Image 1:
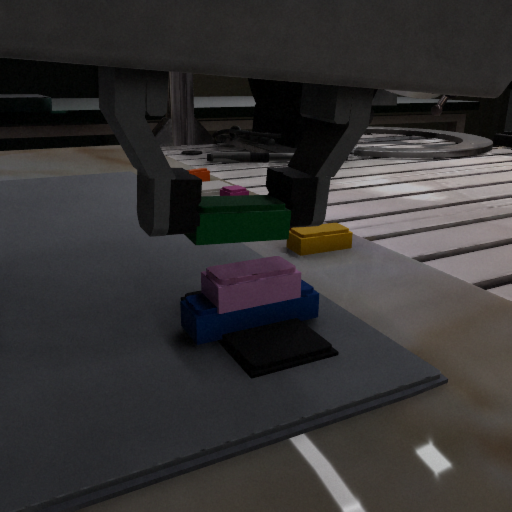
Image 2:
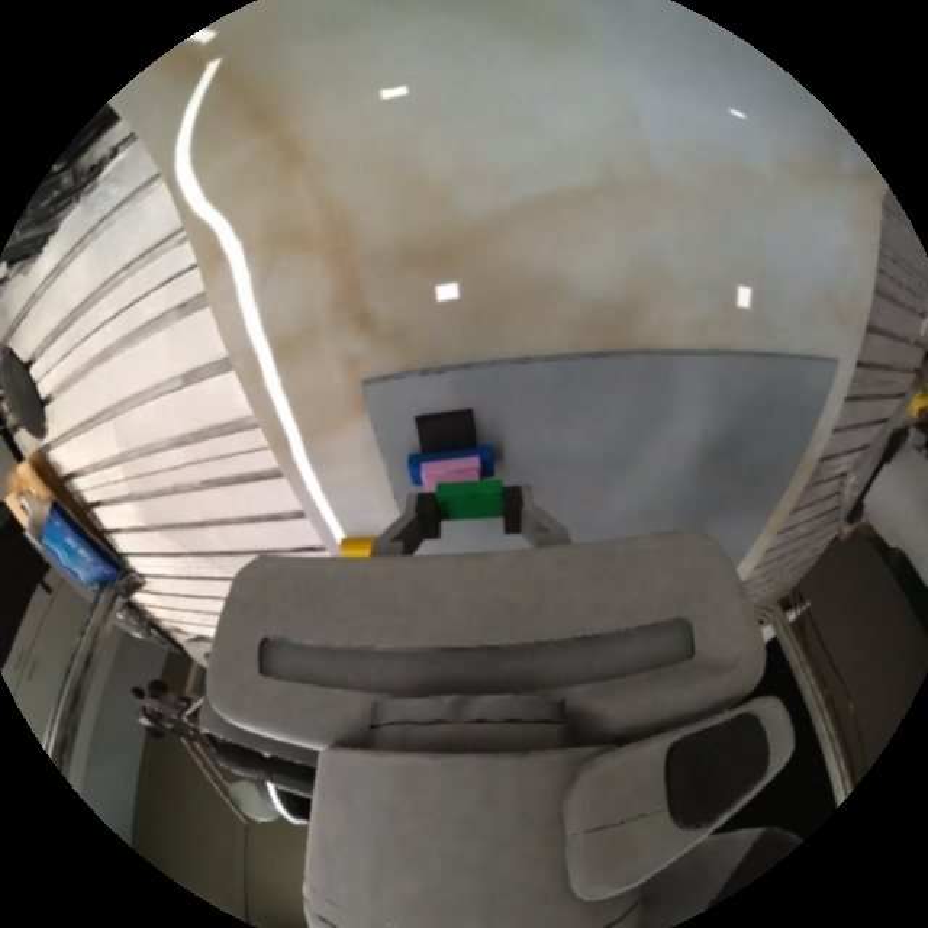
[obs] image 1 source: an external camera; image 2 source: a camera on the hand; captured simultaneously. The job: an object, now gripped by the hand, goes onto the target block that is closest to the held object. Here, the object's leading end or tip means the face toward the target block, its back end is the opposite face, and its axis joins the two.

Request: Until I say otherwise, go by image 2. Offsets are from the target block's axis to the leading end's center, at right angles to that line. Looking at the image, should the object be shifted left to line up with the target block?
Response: Yes
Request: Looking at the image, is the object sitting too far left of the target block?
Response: No
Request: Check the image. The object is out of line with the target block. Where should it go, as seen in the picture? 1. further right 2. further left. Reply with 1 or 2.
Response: 2
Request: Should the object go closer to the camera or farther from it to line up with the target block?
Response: Farther
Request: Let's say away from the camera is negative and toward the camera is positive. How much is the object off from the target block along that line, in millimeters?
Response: +5.4 mm
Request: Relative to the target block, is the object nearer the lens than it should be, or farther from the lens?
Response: Nearer
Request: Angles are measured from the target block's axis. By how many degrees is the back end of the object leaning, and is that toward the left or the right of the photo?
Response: 4°, toward the left.
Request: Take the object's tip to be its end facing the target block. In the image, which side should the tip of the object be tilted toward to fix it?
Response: Left
